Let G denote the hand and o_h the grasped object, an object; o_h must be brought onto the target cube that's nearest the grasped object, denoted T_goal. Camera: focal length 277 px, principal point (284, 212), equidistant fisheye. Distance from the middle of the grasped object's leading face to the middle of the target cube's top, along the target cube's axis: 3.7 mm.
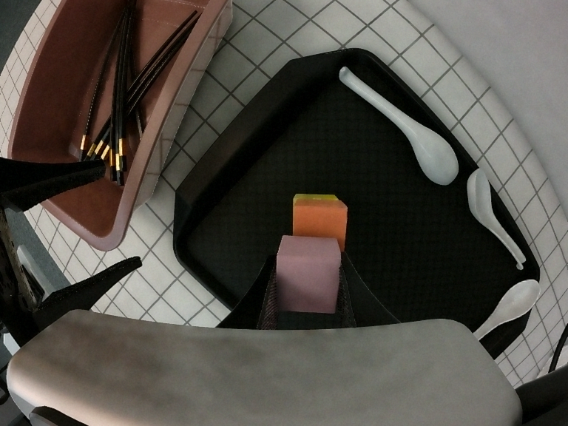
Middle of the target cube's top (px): (319, 232)
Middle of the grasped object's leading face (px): (307, 261)
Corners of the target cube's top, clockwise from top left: (293, 205), (347, 206), (344, 259), (292, 257)
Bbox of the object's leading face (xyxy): [280, 234, 336, 285]
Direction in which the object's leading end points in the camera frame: [0.09, -0.23, 0.97]
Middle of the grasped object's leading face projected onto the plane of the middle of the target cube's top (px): (308, 259)

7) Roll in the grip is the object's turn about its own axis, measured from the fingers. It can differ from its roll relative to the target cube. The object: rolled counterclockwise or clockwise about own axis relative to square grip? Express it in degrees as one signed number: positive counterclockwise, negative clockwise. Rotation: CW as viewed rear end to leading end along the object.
-6

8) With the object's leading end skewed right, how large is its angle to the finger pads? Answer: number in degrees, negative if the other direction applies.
0

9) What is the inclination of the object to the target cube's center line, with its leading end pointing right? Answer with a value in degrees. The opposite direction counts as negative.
-1

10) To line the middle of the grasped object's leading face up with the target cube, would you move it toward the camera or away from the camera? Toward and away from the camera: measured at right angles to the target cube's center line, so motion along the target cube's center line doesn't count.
Toward

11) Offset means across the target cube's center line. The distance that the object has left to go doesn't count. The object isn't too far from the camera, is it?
Yes, it is.

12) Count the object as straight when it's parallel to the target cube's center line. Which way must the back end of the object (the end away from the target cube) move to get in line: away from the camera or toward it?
Toward it

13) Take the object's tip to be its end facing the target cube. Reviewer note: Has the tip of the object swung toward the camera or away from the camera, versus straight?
The tip has swung 4° toward the camera.

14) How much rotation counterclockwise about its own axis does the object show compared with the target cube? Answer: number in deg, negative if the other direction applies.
-2

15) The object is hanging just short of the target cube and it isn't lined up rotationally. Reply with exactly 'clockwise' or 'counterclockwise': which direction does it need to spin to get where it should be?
counterclockwise
